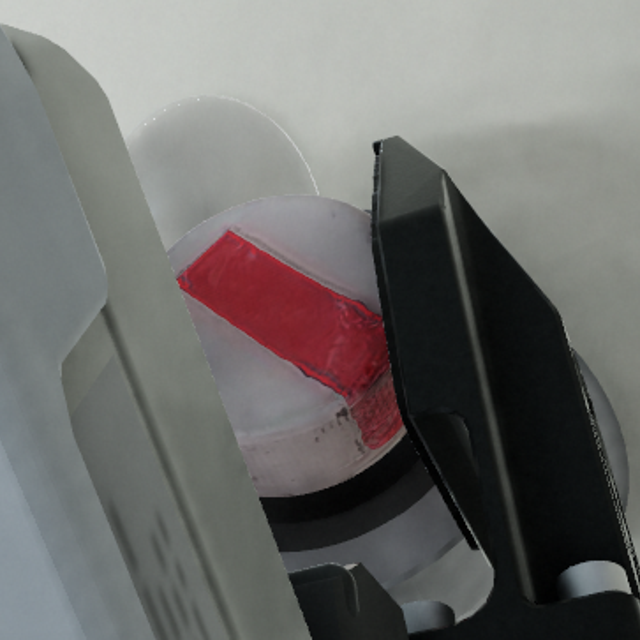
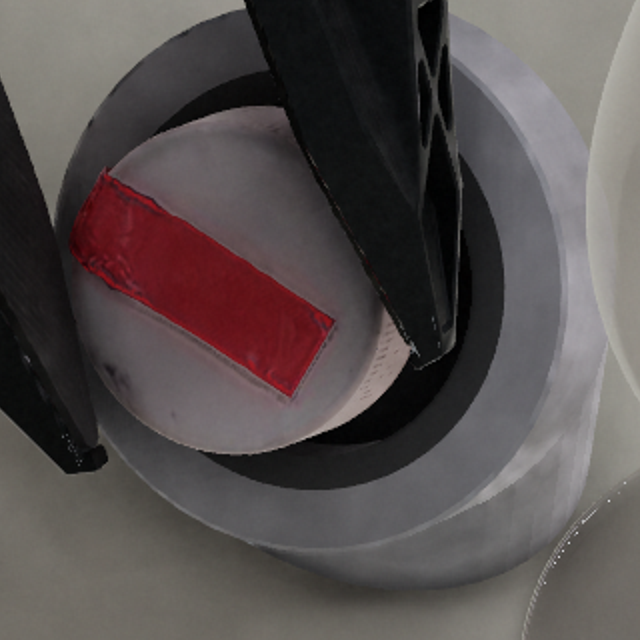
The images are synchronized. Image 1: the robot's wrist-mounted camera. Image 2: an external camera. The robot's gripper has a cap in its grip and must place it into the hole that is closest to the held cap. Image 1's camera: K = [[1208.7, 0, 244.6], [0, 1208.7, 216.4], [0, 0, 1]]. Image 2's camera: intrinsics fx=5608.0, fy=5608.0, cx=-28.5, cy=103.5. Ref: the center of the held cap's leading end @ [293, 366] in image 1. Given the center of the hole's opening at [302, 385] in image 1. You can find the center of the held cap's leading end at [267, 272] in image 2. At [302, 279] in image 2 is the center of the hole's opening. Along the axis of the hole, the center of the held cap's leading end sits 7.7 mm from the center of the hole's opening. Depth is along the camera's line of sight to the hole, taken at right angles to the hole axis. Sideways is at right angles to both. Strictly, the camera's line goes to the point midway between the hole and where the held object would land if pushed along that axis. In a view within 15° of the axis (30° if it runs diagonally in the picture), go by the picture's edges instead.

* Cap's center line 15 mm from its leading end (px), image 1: [261, 302]
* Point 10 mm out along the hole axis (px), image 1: [282, 347]
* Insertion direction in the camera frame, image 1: [0.30, 0.62, 0.72]
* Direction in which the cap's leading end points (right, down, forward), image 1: [0.31, 0.63, 0.71]
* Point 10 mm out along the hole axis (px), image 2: [271, 289]
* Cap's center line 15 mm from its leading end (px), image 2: [220, 290]
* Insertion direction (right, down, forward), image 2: [0.41, -0.09, 0.91]
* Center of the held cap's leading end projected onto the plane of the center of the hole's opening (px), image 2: [291, 265]
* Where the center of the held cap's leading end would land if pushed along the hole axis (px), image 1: [308, 395]
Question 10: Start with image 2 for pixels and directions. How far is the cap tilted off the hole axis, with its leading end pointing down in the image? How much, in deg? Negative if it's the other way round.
-1.0
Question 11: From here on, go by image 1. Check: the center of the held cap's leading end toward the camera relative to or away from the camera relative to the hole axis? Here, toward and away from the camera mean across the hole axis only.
Toward
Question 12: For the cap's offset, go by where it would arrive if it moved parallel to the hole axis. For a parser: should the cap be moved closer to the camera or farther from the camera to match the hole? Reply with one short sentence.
It should be moved farther from the camera.
